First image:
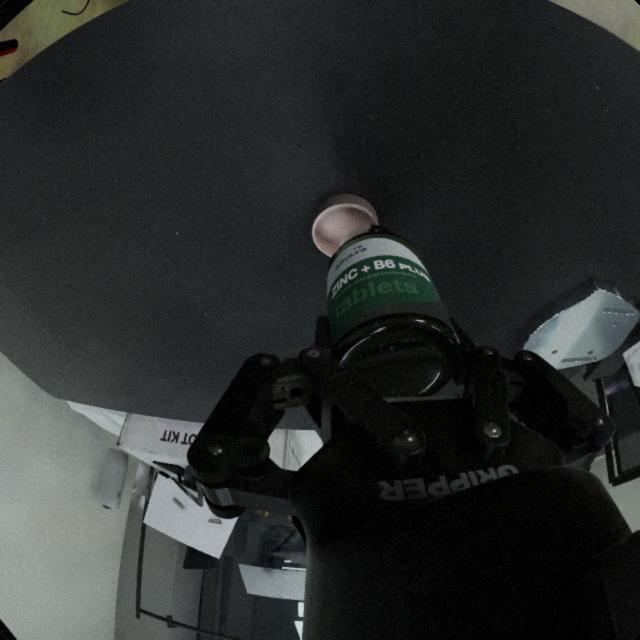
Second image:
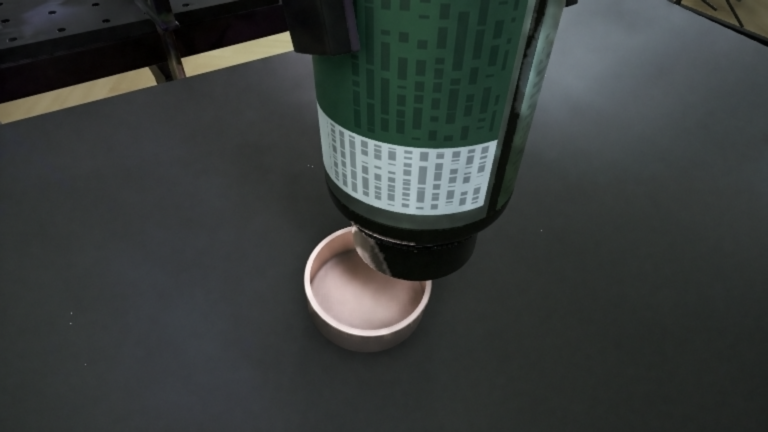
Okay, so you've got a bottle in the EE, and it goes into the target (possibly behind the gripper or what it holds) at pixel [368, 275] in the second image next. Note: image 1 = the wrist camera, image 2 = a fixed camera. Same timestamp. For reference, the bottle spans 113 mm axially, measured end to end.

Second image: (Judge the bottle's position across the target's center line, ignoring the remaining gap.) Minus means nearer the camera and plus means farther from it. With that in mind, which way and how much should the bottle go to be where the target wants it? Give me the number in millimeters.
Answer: -9 mm
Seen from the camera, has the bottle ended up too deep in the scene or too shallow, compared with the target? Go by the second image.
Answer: Too deep
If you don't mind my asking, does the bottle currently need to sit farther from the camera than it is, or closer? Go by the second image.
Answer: closer
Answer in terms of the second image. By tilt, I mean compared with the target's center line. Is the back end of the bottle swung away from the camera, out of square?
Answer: Yes
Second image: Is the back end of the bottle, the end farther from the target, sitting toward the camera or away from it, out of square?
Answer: Away from it
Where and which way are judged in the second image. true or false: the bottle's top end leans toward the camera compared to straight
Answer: false
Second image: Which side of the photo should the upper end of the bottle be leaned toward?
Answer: The right.
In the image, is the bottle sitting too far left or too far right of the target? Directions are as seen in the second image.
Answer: Right
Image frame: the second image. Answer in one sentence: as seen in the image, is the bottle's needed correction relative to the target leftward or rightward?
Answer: Its needed correction is leftward.
